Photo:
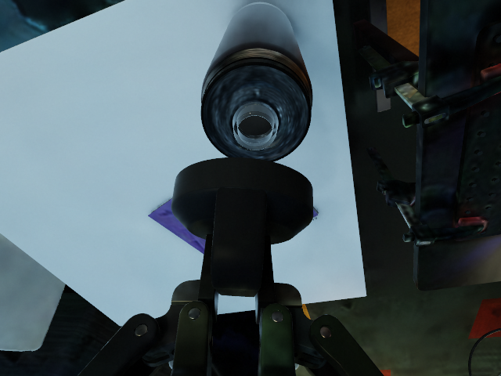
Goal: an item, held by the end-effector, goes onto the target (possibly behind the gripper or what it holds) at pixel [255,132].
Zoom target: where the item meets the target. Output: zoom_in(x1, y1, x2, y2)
zoom_in(100, 40, 400, 340)
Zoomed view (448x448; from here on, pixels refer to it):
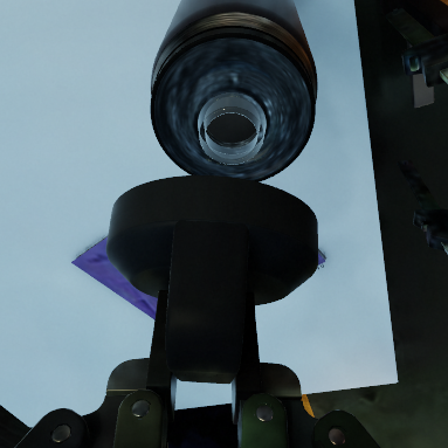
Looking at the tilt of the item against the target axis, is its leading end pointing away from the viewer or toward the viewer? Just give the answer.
toward
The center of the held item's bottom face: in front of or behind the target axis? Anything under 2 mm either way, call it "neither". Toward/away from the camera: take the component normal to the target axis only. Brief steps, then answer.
Leading end at (214,226), target at (231,137)
Gap along the axis ≈ 44.0 mm
Pushed straight on, it lands at (220,163)
Its miss has a component of 26.0 px away from the viewer
Scale that way ≈ 1.97 px/mm
Offset = 26.0 / 1.97 = 13.2 mm
Answer: behind
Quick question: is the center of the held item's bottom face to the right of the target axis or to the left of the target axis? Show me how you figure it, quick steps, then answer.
Leading end at (214,226), target at (231,137)
Gap along the axis ≈ 44.0 mm
Pushed straight on, it lands at (220,163)
Its miss has a component of 9.6 px to the left
Scale that way ≈ 2.26 px/mm
Offset = 9.6 / 2.26 = 4.2 mm
Answer: left
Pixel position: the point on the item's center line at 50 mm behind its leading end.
(205,366)
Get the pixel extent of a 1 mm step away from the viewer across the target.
2.1
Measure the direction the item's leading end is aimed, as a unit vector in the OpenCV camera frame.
[0.05, -0.91, 0.41]
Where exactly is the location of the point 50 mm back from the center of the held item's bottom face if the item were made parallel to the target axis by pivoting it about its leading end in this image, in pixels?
(205,339)
